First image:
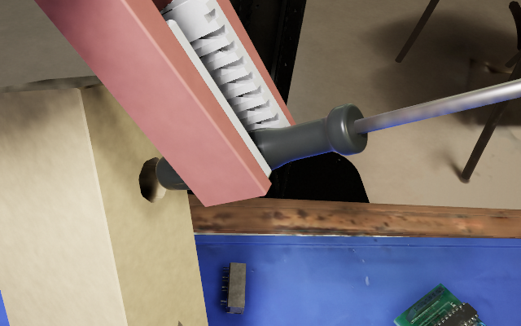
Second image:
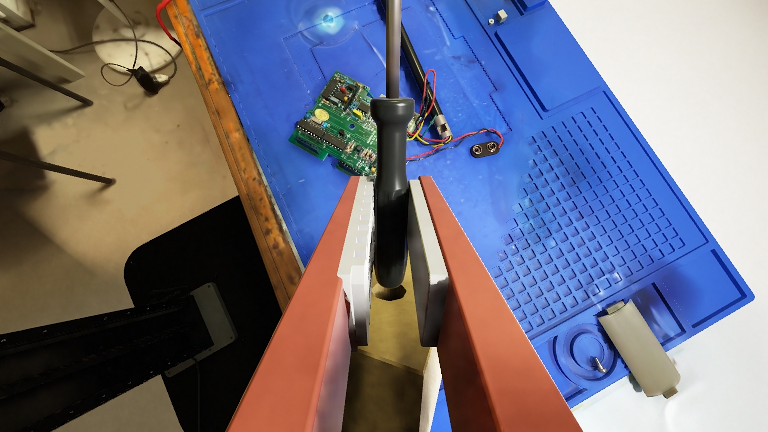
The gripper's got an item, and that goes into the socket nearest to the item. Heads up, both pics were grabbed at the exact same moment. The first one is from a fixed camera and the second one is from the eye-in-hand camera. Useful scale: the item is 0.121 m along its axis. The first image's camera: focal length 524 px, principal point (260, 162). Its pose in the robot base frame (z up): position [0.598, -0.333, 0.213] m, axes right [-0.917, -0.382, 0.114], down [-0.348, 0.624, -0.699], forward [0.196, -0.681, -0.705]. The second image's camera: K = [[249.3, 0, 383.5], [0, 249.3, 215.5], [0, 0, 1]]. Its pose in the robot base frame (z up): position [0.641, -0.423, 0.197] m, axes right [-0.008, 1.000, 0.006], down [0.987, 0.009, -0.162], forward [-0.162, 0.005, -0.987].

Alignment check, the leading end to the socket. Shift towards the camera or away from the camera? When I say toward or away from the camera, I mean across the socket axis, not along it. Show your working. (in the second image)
The second image: leading end at (389, 281), socket at (389, 290)
The first image: leading end at (165, 173), socket at (154, 180)
Let g be the gap along the axis, d the offset away from the second image's camera, and s the offset to the right in the second image
s ≈ 0.2 mm
In the second image it looks 3.2 mm out along the axis: 0.84 g + 0.54 d = 3.2
In the first image it looks -1.9 mm across the axis (down is positive): 0.77 d + 0.64 s = -1.9
Solving: g = 5.5 mm, d = -2.6 mm
=> away
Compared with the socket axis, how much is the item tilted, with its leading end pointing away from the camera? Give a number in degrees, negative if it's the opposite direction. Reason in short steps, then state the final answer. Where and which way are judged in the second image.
If it were straight, the item would be seen about 59° from end-on
It's seen about 46° from end-on
Its tail end leans 59 - 46 = 13° towards the camera, so its leading end points away from the camera
=> 13
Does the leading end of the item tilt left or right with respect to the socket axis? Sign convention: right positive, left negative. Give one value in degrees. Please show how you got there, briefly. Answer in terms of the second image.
Leading end at (389, 281)
50 mm back along its center line: (392, 136)
If it were straight, that would be at (394, 133)
The difference has a component of 2.3 px left
At about 3.6 px/mm, that's 2.3 / 3.6 = 0.6 mm
Its tail end leans asin(0.6 / 50) = 1° that way, so its leading end points right
=> 1
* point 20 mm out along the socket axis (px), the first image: (212, 182)
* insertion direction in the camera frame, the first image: [-0.87, -0.02, 0.49]
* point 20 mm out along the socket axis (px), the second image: (390, 240)
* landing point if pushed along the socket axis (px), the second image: (389, 294)
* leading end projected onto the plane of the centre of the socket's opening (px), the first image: (150, 173)
